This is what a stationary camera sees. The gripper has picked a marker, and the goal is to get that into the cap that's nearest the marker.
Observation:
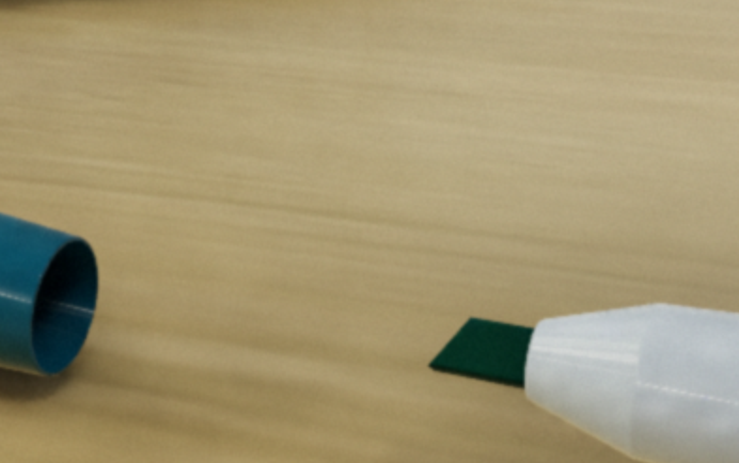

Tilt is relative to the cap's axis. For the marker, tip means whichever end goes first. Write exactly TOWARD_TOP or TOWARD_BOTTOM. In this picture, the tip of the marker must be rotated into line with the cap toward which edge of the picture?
TOWARD_TOP

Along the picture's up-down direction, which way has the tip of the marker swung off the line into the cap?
Downward

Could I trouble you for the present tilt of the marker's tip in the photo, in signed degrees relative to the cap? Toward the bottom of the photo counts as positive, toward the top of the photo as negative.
+2.4°

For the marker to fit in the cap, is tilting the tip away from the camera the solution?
No

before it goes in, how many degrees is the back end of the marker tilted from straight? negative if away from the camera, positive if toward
+2.3°

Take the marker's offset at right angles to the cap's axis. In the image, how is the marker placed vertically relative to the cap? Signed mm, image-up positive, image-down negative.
+3.9 mm

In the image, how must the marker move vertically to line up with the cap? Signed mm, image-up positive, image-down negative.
-3.9 mm

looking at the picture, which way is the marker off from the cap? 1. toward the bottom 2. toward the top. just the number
2

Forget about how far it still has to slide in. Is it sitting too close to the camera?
Yes

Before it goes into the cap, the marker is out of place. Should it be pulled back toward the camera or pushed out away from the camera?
Pushed out
